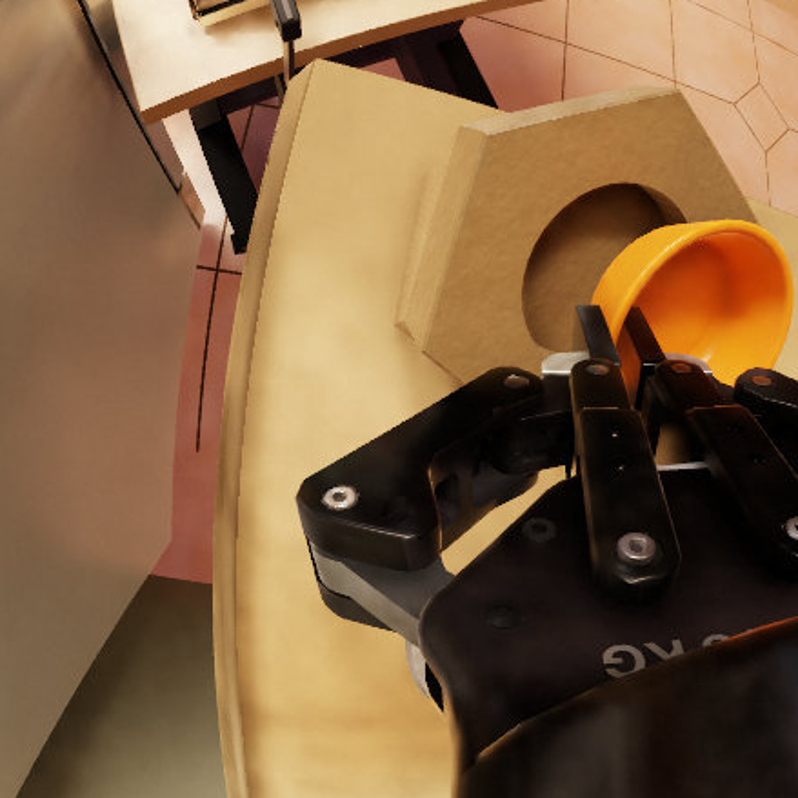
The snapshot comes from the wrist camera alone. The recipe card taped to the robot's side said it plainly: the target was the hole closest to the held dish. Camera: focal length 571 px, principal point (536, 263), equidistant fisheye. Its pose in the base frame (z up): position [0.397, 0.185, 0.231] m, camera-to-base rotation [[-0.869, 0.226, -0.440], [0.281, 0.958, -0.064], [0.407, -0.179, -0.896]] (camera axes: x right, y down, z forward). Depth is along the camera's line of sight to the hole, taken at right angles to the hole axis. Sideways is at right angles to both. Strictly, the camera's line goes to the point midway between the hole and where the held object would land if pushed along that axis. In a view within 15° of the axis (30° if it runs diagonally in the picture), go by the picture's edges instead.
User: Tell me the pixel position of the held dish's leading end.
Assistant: (661, 308)
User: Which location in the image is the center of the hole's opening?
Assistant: (615, 282)
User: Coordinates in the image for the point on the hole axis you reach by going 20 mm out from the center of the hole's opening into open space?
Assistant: (645, 301)
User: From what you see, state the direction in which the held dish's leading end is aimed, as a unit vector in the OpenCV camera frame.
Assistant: [-0.40, -0.32, 0.86]
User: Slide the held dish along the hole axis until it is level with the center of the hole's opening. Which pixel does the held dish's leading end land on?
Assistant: (633, 290)
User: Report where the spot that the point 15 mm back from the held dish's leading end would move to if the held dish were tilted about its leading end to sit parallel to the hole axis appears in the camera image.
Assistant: (686, 324)
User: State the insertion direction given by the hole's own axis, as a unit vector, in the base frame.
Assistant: [-0.11, -0.45, -0.89]
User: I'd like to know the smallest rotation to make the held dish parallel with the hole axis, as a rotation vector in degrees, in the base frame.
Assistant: [1, 0, 0]
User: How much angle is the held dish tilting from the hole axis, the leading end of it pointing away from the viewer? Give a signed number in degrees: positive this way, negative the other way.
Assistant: -1
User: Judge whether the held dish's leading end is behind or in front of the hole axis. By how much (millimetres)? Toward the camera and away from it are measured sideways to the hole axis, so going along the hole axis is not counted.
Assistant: 9.1 mm behind
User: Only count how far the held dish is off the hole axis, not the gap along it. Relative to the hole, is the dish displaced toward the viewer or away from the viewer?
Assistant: Away from the viewer
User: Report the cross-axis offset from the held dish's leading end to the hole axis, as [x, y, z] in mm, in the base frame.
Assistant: [7.6, -4.9, 1.6]
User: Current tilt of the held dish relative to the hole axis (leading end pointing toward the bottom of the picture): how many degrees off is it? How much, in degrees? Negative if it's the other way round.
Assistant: -1
